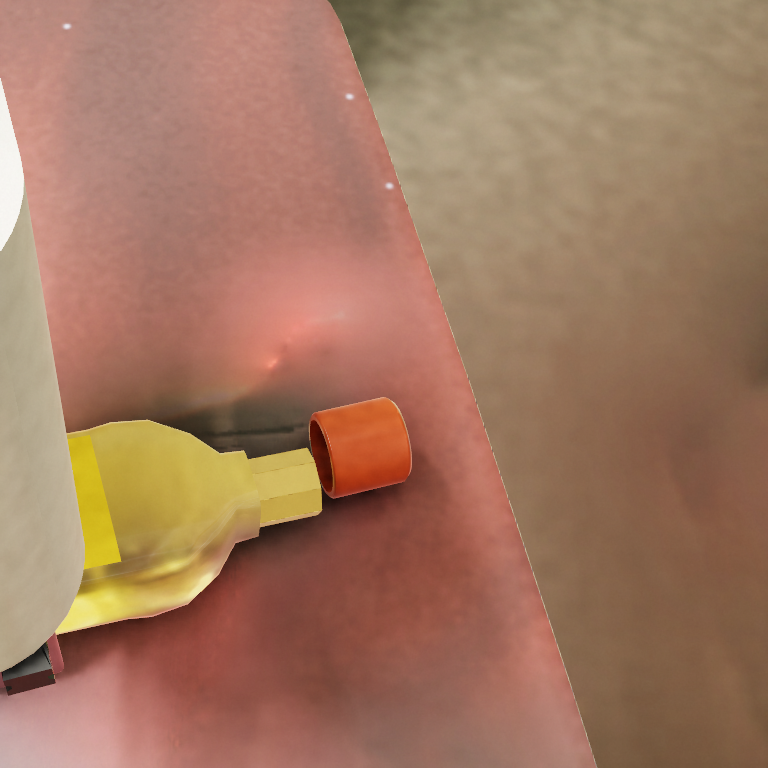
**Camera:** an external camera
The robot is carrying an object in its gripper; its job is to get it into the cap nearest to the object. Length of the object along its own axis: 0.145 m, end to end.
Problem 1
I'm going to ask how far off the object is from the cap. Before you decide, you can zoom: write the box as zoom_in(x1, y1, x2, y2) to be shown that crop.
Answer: zoom_in(50, 270, 410, 630)
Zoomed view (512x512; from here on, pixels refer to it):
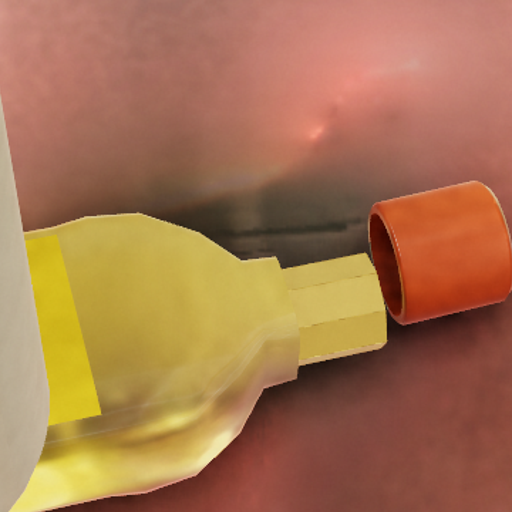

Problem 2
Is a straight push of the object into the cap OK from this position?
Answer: No. Move the object 5.1 mm toward the top of the picture and 3.4 mm away from the viewer. Then guide it straight in.
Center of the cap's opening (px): [385, 265]
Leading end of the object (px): [373, 300]
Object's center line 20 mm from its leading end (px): [251, 325]
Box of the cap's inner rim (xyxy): [369, 212, 402, 316]
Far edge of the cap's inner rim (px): [374, 268]
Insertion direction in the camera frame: [0.94, -0.21, 0.26]
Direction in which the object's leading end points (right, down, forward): [0.95, -0.18, 0.27]
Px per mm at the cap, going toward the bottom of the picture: 6.2
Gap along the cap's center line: 4.1 mm
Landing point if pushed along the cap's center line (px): [397, 295]
